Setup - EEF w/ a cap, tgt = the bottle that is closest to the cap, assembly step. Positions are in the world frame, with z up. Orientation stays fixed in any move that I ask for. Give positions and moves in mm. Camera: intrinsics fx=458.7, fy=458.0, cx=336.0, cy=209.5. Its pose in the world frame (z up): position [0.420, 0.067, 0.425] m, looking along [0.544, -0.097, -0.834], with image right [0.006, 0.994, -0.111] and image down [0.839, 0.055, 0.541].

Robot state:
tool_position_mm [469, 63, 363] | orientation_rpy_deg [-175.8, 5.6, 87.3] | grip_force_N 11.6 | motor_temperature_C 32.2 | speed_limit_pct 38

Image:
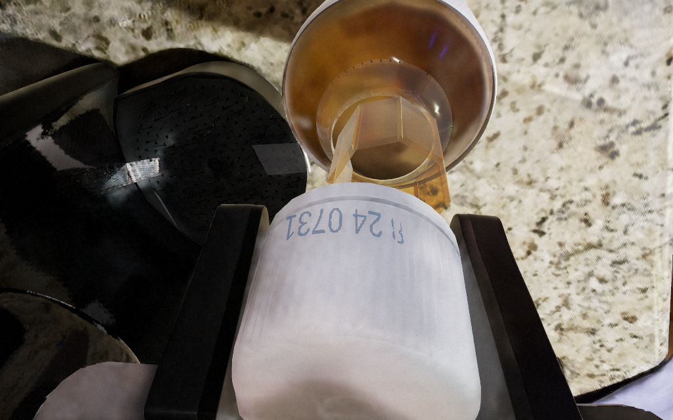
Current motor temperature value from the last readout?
32.2 C
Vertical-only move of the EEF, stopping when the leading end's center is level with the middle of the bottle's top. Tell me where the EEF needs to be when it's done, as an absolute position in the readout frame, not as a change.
[469, 63, 337]
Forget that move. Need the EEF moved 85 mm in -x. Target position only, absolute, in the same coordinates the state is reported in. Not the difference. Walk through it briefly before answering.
Now at [469, 63, 363]
Move by [-85, 0, 0]
x: 469 - 85 = 384
y: 63 + 0 = 63
z: 363 + 0 = 363
Answer: [384, 63, 363]
